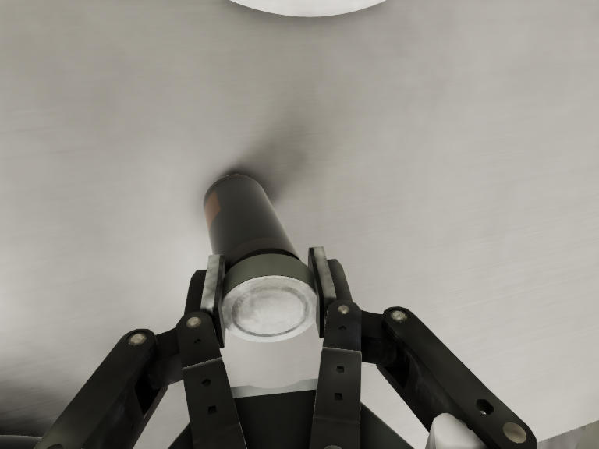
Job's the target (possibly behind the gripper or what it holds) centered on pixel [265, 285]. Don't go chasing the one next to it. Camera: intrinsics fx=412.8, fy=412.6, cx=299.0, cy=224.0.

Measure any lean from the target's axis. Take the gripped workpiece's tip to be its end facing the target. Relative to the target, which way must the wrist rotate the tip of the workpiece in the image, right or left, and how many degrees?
Left, 12 degrees

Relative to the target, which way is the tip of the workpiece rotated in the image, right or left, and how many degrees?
Right, 12 degrees

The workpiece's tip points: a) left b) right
b

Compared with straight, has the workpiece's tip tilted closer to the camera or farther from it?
Closer to the camera.

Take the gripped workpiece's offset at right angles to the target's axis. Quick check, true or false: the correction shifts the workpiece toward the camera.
False
